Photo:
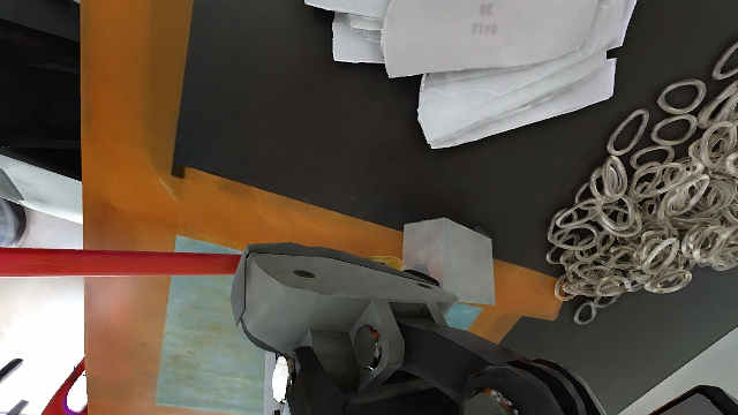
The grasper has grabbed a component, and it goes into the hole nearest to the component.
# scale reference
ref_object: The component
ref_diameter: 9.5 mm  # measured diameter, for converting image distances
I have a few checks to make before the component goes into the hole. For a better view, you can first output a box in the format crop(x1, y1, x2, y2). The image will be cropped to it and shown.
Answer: crop(350, 190, 470, 310)
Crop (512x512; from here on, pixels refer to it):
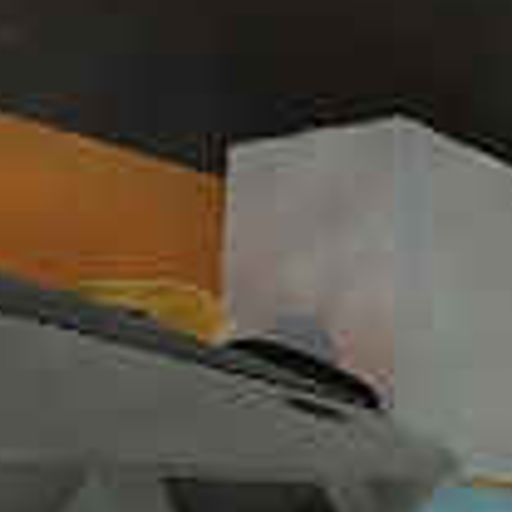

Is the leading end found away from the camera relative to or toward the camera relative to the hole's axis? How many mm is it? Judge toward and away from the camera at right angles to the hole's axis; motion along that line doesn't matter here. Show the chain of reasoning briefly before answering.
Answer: Leading end at (235, 321), hole at (295, 365)
Gap along the axis ≈ 8.2 mm
Pushed straight in, it lands at (276, 330)
Its miss has a component of 24.5 px away from the camera
Scale that way ≈ 6.23 px/mm
Offset = 24.5 / 6.23 = 3.9 mm
Answer: away, 3.9 mm

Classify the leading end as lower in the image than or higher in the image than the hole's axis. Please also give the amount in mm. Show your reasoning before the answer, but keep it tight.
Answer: Leading end at (235, 321), hole at (295, 365)
Gap along the axis ≈ 8.2 mm
Pushed straight in, it lands at (276, 330)
Its miss has a component of 30.4 px up in the image
Scale that way ≈ 7.91 px/mm
Offset = 30.4 / 7.91 = 3.8 mm
Answer: higher, 3.8 mm
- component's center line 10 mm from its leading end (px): (181, 320)
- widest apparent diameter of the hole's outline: 109 px
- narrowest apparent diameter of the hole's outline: 86 px
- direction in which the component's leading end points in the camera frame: [0.74, 0.15, 0.65]
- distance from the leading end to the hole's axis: 5.5 mm
